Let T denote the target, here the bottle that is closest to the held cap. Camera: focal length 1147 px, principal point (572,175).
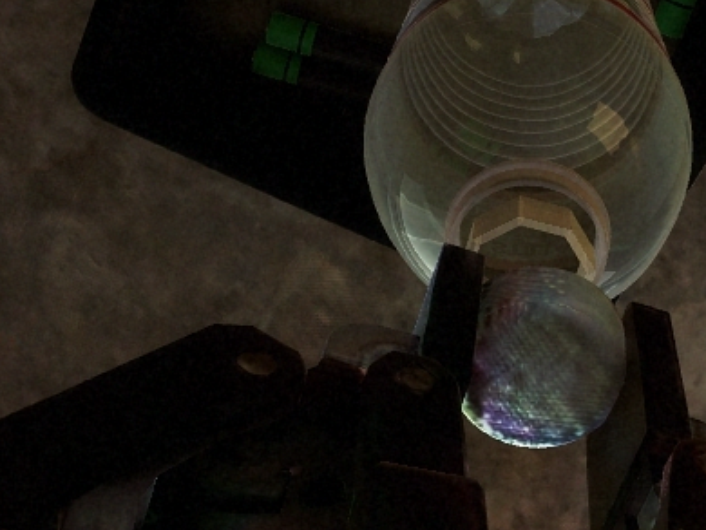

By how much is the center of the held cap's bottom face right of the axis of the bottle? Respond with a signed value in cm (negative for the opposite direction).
0.19
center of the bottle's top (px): (527,278)
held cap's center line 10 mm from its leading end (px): (537,377)
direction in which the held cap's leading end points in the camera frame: [-0.01, -0.42, 0.91]

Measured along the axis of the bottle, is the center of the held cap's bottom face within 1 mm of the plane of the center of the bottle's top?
no
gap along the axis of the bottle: 0.51 cm

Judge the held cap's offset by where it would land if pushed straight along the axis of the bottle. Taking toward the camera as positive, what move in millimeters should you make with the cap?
8.3 mm
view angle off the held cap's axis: 33°
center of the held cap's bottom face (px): (538,340)
